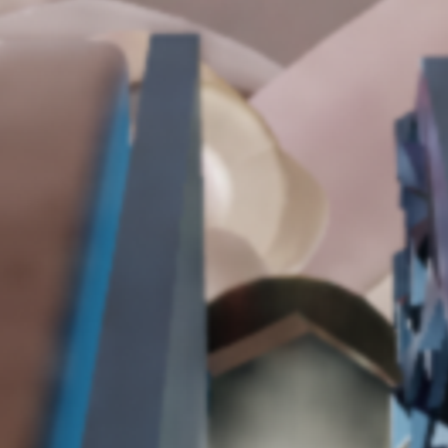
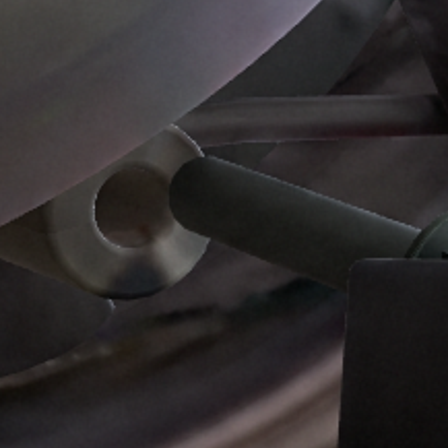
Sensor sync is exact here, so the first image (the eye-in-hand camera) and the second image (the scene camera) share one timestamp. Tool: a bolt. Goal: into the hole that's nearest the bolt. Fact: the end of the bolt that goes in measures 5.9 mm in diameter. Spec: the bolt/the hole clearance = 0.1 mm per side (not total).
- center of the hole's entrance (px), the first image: [171, 194]
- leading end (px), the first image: [212, 275]
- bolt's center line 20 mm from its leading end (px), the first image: [249, 343]
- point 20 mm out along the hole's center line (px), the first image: [214, 259]
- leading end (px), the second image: [198, 192]
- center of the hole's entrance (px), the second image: [135, 209]
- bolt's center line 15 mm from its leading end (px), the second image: [308, 233]
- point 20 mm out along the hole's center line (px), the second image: [264, 250]
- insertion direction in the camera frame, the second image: [-0.68, -0.21, 0.71]
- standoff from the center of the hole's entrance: 0.0111 m
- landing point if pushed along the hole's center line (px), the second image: [129, 171]
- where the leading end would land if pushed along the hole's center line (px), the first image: [189, 238]
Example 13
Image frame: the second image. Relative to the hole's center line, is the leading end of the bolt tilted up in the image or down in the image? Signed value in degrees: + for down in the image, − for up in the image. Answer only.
-2.2
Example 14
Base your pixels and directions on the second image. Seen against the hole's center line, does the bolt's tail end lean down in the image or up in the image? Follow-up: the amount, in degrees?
down, 2.2°
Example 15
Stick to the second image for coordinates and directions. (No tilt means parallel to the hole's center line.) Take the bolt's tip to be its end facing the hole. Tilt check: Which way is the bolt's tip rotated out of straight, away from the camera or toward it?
The tip is rotated 2.5° toward the camera.
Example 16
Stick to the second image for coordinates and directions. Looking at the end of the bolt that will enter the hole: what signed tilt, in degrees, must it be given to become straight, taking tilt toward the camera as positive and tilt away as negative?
-2.5°
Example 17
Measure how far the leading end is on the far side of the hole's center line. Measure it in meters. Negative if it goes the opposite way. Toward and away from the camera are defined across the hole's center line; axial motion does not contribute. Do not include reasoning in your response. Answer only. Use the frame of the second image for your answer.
-0.0014
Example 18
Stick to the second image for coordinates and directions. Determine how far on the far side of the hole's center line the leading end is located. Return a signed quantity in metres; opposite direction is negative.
-0.0014
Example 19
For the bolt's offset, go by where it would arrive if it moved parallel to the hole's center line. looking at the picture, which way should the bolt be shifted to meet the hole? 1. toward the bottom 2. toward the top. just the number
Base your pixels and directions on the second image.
1
